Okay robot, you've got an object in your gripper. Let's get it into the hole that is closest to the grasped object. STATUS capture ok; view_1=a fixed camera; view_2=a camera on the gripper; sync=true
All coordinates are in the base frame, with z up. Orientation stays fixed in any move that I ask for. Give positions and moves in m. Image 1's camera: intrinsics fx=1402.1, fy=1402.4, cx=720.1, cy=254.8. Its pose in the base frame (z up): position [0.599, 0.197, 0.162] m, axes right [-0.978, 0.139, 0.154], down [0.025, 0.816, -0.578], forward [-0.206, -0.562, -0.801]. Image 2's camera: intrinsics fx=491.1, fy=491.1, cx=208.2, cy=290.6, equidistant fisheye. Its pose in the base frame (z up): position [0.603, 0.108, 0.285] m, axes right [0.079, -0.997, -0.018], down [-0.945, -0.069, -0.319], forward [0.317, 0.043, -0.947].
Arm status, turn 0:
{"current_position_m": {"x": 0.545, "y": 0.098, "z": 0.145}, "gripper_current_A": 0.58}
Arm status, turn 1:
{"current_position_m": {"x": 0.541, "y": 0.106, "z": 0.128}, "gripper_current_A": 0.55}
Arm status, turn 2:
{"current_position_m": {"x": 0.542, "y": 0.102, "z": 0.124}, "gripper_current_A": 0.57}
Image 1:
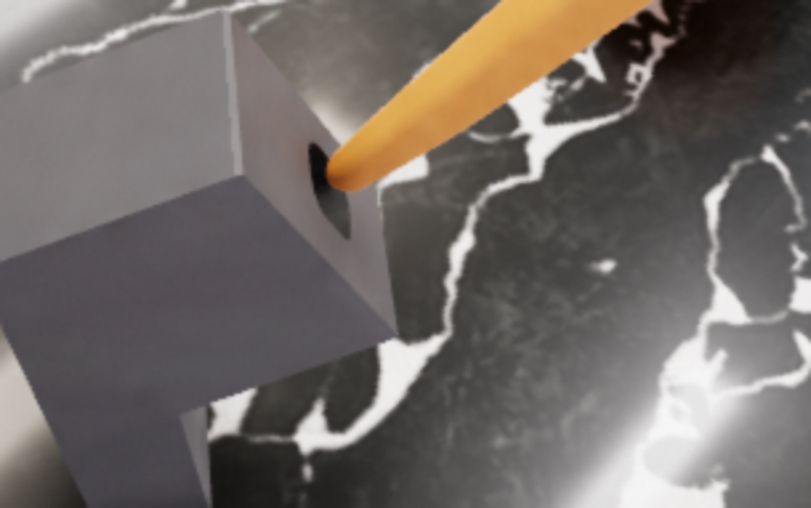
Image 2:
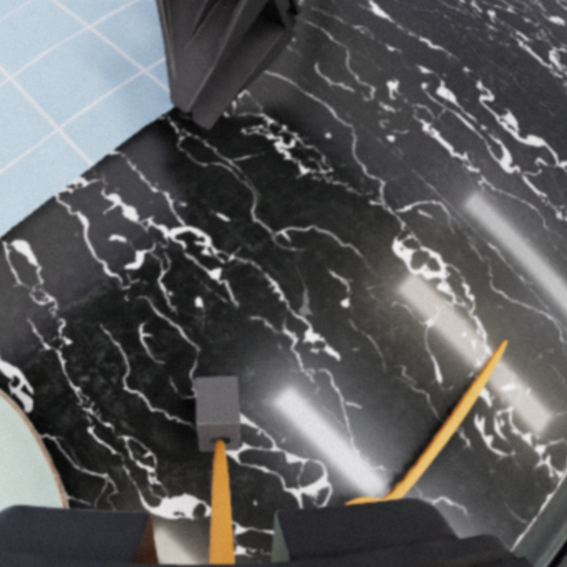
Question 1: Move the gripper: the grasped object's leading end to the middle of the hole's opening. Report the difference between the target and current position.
{"x": 0.000, "y": 0.000, "z": -0.002}

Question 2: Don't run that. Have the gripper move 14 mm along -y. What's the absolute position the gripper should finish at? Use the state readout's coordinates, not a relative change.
{"x": 0.542, "y": 0.088, "z": 0.124}

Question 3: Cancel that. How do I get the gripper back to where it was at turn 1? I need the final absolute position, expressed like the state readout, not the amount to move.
{"x": 0.541, "y": 0.106, "z": 0.128}

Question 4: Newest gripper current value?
0.57 A
